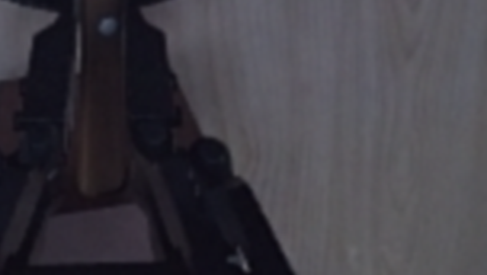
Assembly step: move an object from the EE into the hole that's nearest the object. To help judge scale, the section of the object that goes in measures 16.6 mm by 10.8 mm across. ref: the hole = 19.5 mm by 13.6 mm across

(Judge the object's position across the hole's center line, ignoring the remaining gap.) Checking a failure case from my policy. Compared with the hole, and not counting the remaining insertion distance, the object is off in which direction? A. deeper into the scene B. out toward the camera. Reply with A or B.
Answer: B

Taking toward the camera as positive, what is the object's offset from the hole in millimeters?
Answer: 2.9 mm
